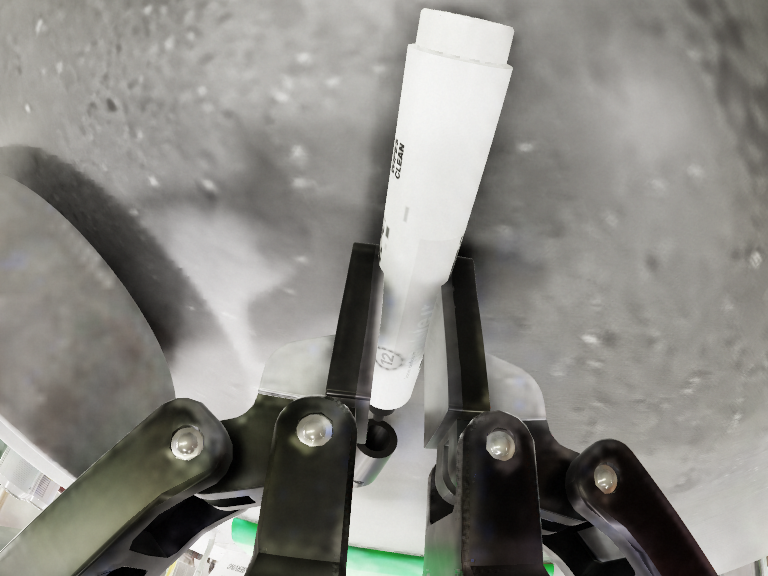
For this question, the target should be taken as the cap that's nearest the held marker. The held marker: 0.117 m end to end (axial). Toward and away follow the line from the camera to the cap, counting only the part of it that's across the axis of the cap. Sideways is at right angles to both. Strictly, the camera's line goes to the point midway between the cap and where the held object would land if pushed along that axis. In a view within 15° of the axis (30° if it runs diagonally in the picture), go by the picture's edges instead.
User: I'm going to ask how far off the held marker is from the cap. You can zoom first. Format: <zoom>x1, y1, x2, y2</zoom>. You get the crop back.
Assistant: <zoom>340, 360, 460, 480</zoom>
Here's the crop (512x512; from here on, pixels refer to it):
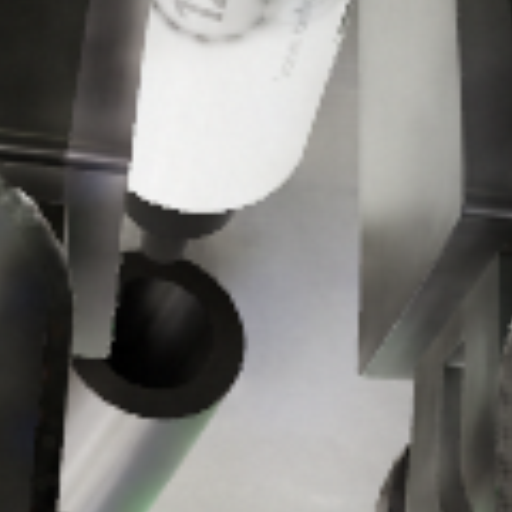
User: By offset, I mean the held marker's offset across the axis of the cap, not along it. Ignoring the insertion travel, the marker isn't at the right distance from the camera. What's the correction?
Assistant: Bring it closer to the camera.
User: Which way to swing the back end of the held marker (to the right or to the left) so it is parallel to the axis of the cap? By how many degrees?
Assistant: right, 7°
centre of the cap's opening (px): (154, 333)
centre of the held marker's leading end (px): (161, 252)
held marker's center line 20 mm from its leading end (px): (194, 121)
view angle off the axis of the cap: 29°
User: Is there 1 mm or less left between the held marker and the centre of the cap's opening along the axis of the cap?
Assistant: no
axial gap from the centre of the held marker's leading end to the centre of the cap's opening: 10.3 mm
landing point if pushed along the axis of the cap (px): (130, 306)
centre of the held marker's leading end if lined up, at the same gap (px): (186, 281)
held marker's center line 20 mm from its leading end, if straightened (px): (234, 125)
